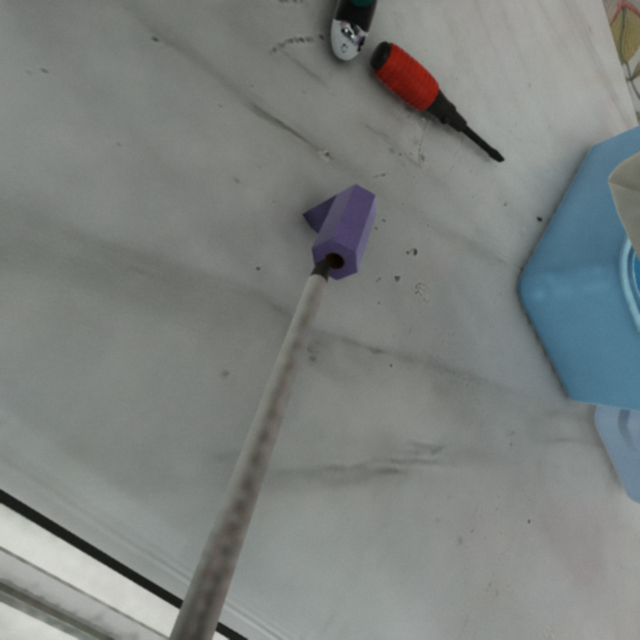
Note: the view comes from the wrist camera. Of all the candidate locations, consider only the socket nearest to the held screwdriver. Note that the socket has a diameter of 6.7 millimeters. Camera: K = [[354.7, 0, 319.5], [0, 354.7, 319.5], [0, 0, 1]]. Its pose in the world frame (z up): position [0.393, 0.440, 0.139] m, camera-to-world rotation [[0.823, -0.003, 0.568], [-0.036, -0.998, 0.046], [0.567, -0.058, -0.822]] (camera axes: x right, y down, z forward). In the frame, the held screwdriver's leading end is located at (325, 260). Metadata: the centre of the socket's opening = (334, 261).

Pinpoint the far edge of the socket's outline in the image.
(331, 267)

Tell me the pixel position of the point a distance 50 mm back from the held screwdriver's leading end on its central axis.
(282, 381)

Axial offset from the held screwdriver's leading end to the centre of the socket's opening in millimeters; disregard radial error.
4.5 mm

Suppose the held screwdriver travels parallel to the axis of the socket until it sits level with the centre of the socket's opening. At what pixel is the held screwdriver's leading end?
(328, 251)

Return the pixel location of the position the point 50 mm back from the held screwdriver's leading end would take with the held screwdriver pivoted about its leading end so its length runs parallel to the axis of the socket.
(270, 389)

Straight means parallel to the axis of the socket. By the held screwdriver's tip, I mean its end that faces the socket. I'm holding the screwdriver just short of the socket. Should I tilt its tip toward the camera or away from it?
Toward the camera.

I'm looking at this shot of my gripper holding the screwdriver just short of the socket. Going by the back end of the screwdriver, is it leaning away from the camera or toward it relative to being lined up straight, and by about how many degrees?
Toward the camera, 6°

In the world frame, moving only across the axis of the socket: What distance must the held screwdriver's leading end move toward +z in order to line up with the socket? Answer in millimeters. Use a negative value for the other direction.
-0.9

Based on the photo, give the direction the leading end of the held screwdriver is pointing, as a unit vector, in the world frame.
[0.57, 0.71, -0.42]

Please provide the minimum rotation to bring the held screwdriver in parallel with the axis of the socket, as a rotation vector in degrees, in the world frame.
[5, -4, 1]

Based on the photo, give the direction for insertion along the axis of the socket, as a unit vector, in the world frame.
[0.58, 0.75, -0.31]

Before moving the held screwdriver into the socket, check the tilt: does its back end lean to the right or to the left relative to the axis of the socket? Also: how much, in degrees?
right, 2°

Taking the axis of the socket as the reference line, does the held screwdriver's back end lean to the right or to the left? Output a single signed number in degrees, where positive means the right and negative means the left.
2

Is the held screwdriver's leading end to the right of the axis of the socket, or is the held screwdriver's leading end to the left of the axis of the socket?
left

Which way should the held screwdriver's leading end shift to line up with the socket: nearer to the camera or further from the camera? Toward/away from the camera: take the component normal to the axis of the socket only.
further

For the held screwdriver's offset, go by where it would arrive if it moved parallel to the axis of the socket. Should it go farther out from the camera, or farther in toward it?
Farther out from the camera, 2.8 mm.

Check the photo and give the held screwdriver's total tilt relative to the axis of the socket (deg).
6°
